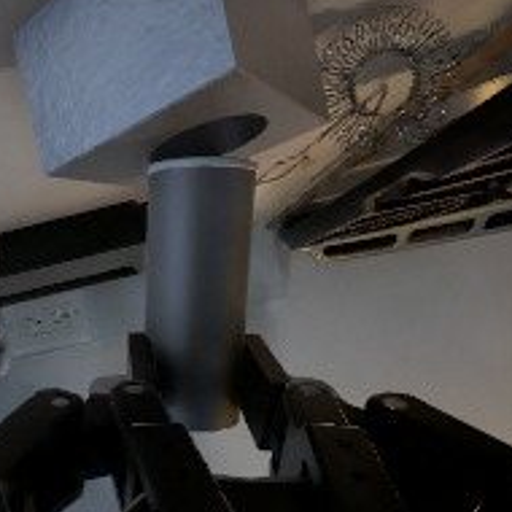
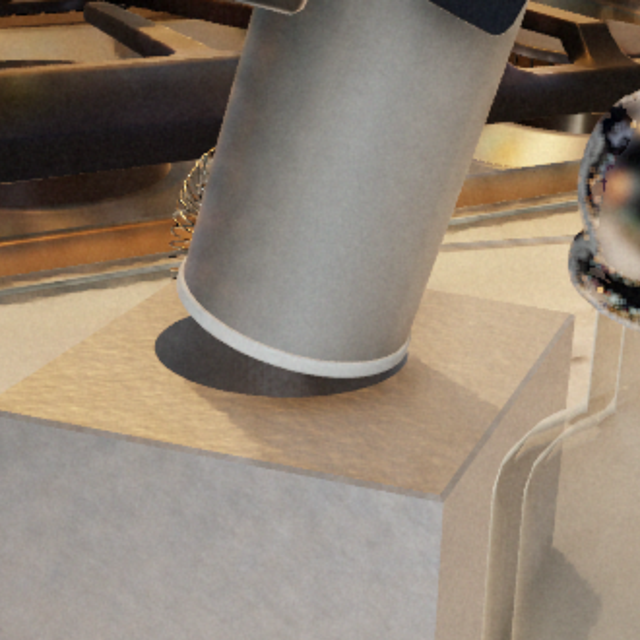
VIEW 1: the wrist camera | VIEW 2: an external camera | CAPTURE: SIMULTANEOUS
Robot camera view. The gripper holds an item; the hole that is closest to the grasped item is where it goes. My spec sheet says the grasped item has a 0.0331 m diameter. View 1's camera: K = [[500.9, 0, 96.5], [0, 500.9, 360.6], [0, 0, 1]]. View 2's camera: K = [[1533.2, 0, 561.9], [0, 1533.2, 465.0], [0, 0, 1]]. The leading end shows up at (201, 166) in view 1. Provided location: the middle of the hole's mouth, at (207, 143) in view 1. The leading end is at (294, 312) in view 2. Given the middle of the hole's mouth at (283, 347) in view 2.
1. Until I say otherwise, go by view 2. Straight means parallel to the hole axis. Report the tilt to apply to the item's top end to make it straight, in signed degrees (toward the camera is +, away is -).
-8°
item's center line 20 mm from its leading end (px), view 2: (333, 186)
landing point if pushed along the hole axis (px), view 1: (197, 145)

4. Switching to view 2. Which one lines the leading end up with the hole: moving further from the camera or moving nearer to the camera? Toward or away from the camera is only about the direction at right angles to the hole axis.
further

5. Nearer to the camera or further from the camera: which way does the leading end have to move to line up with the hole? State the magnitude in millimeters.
further, 2.6 mm
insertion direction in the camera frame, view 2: [-0.09, 0.90, 0.43]
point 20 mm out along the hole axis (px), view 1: (221, 208)
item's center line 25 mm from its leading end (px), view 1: (197, 250)
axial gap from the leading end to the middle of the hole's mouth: 6.3 mm
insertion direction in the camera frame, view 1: [-0.22, -0.97, -0.05]
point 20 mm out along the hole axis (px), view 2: (284, 212)
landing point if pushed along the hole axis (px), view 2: (293, 354)

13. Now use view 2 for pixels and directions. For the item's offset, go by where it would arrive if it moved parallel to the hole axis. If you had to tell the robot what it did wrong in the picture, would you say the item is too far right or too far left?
I'd say it's too far right.
